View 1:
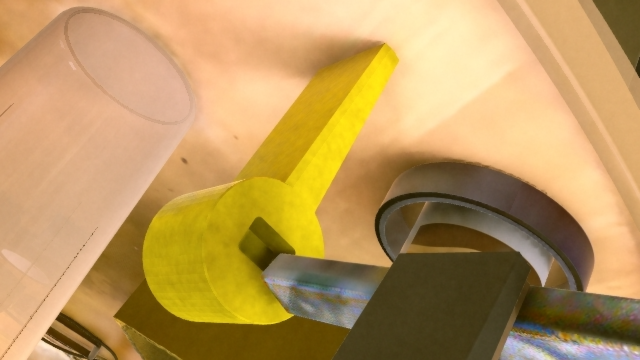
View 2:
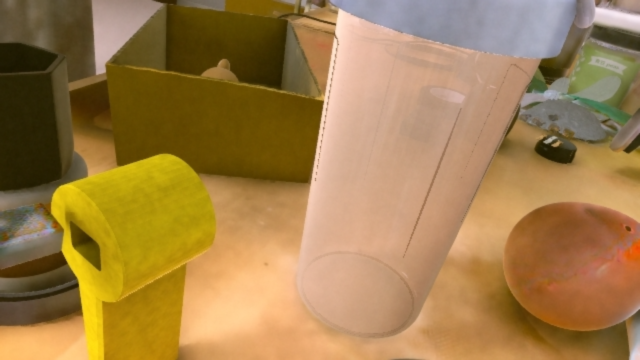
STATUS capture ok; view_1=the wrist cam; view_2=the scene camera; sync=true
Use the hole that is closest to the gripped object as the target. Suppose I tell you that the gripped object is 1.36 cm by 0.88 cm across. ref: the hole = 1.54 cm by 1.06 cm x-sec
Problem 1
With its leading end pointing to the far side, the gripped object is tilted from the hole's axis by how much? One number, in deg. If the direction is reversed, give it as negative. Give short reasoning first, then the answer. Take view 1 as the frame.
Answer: If it were straight, the gripped object would be seen about 35° from end-on
It's seen about 34° from end-on
Its tail end leans 35 - 34 = 1° to the near side, so its leading end points to the far side
Final answer: +1

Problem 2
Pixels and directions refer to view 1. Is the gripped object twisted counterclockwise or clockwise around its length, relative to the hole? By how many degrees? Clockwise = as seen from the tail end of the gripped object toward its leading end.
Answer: clockwise, 8 degrees

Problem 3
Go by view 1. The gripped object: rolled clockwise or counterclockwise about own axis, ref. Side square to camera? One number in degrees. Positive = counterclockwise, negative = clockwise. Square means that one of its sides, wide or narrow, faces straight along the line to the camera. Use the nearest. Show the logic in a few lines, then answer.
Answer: Across its leading end, its midline runs from [272, 296] to [294, 270]
Square to the camera, that would run from [280, 300] to [286, 265]
So it's rolled about 36° clockwise
Final answer: -36

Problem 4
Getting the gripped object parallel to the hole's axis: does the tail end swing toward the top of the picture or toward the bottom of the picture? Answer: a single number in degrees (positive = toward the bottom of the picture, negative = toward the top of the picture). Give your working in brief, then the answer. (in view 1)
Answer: Leading end at [283, 283]
50 mm back along its center line: [429, 310]
If it were straight, that would be at [434, 277]
The difference has a component of 32.2 px toward the bottom of the picture
At about 5.29 px/mm, that's 32.2 / 5.29 = 6.1 mm
Its tail end leans asin(6.1 / 50) = 7° that way, so its leading end points toward the top of the picture
Final answer: -7

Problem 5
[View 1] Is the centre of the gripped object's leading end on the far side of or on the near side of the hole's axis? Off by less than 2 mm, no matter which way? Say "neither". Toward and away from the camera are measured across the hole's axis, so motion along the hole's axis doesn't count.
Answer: neither
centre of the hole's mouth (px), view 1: [267, 249]
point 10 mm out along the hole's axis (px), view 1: [291, 247]
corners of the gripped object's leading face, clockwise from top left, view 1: [279, 250], [309, 289], [287, 315], [256, 276]
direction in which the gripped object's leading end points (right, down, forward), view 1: [-0.60, 0.01, 0.80]
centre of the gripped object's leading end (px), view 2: [53, 226]
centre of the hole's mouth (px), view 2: [85, 245]
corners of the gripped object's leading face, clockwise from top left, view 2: [43, 200], [66, 228], [63, 252], [41, 223]
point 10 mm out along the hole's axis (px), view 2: [50, 261]
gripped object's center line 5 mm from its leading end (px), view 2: [33, 231]
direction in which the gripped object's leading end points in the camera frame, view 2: [0.60, -0.19, 0.78]
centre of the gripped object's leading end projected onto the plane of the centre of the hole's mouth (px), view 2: [72, 219]
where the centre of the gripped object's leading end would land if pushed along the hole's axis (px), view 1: [271, 283]

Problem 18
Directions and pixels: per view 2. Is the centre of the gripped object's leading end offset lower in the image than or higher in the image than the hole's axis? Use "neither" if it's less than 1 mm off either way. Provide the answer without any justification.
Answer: higher

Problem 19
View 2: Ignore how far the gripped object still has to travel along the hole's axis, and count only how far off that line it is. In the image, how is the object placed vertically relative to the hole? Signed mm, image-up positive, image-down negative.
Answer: +8.6 mm
